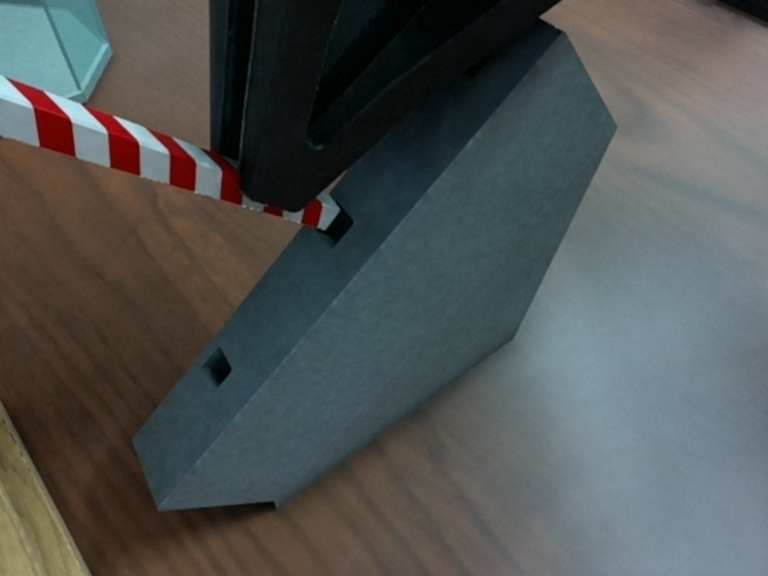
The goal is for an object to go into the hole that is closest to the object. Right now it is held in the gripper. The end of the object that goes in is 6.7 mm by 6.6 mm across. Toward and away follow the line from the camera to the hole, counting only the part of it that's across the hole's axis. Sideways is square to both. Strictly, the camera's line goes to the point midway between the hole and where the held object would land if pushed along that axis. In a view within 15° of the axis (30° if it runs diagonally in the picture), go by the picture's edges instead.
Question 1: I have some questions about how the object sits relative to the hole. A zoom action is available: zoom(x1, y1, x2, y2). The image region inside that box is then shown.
zoom(280, 140, 400, 260)
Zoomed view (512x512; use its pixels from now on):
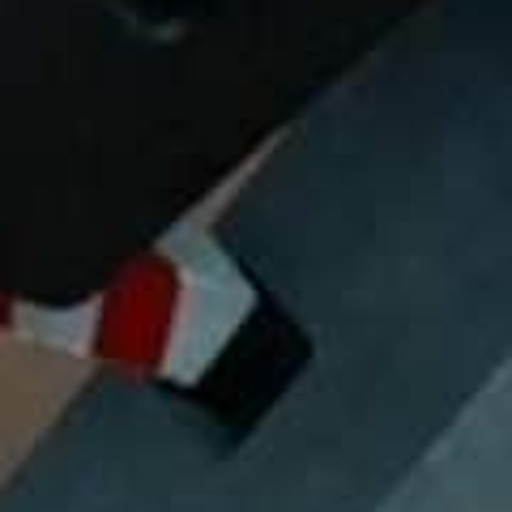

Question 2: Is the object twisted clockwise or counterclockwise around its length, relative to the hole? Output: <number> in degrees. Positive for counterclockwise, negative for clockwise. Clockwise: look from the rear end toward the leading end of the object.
-4

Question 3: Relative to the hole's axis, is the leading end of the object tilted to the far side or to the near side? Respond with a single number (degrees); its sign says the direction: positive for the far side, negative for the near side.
0

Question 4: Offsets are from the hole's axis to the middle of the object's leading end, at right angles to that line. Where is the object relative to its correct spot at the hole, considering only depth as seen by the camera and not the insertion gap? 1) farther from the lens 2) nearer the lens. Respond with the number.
2
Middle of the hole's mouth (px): (229, 363)
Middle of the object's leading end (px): (201, 308)
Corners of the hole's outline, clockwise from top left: (240, 256), (320, 349), (219, 472), (143, 376)
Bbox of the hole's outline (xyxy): [143, 256, 320, 472]
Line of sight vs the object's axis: 46°
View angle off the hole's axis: 44°
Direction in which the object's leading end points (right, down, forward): [0.61, 0.13, 0.78]
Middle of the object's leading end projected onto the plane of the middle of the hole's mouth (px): (268, 343)
